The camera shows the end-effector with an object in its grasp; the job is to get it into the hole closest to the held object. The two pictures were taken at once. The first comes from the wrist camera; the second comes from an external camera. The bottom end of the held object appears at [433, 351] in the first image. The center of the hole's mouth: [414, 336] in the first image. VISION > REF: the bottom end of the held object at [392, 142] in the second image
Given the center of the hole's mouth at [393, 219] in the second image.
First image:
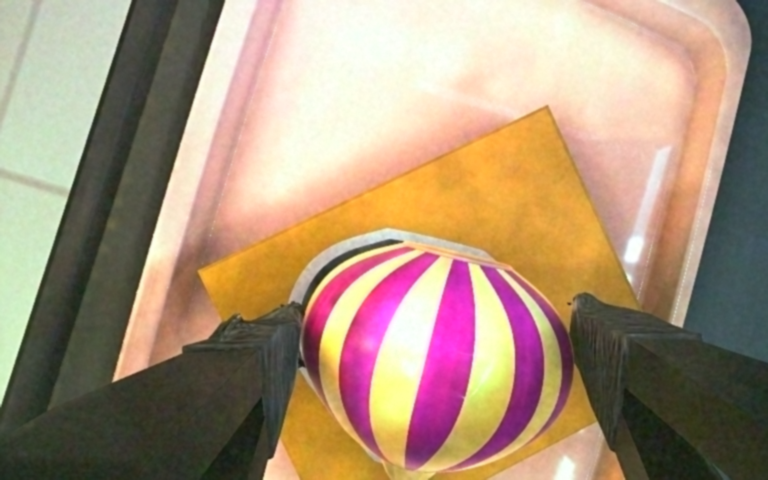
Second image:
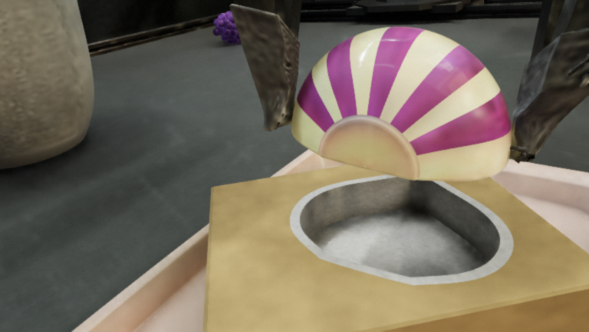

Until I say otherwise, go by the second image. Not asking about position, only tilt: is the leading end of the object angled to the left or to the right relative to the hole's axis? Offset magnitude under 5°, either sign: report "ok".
Left

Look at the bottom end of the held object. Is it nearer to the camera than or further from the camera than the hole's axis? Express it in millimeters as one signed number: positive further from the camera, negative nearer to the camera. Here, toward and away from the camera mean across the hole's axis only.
-0.3
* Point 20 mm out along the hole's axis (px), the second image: [393, 160]
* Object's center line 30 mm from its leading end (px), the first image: [444, 387]

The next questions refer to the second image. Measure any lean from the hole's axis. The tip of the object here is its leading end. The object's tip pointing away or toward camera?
toward

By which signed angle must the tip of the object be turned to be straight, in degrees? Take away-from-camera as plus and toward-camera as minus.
+2°
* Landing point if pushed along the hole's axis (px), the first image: [416, 334]
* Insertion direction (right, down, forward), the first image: [-0.10, -0.01, 0.99]
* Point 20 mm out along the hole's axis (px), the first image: [428, 348]
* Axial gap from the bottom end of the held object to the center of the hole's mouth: 25.5 mm
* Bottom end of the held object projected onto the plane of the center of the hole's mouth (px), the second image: [392, 220]
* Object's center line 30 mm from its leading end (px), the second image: [408, 27]

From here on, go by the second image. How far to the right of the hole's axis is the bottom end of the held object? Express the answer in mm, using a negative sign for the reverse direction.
-0.4

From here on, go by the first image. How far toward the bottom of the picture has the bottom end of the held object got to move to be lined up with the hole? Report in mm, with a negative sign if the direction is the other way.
+0.3
